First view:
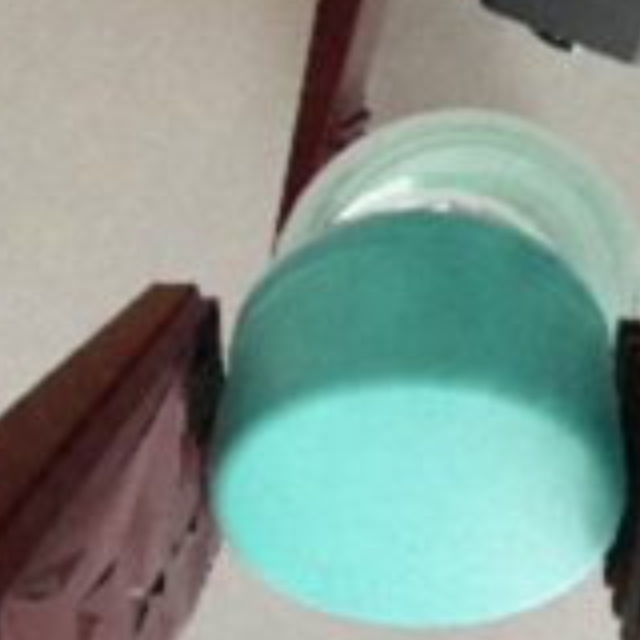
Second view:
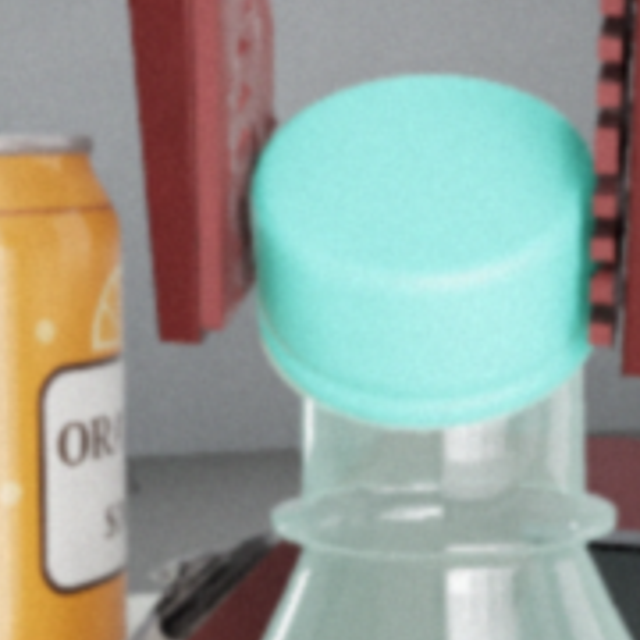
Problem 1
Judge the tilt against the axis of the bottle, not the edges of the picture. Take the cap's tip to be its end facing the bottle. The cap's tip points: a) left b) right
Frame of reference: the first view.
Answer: a

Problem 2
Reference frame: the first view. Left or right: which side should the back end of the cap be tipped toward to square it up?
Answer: Left

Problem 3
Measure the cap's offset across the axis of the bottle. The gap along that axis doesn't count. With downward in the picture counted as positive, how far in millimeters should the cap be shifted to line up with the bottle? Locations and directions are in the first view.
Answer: -2.3 mm

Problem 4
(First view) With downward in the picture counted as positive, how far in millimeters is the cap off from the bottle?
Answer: +2.3 mm

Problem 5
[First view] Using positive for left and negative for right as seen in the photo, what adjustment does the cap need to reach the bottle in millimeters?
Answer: -0.8 mm

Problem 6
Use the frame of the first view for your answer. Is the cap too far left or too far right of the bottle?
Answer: left

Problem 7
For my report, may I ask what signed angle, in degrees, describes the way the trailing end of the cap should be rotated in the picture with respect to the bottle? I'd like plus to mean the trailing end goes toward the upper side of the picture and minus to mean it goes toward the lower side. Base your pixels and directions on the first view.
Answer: +37°

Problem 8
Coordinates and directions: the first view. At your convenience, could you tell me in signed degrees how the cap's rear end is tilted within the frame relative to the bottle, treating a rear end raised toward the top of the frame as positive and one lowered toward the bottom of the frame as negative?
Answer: -37°
